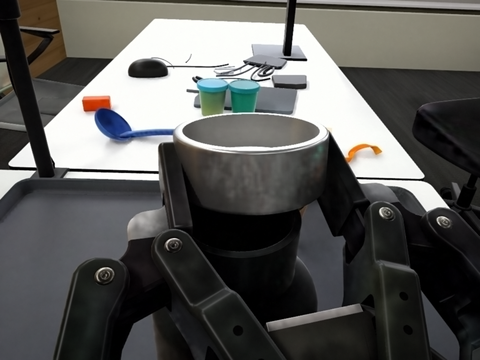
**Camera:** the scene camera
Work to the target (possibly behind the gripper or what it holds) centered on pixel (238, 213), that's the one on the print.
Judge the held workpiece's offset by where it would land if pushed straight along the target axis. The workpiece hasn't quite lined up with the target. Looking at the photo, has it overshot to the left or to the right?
It has overshot to the right.

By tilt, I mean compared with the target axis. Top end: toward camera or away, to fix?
toward

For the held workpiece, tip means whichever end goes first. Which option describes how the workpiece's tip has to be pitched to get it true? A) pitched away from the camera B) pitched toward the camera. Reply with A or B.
A

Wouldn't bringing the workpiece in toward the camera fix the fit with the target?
Yes

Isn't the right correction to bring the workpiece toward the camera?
Yes

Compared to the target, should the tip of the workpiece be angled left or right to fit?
Left.
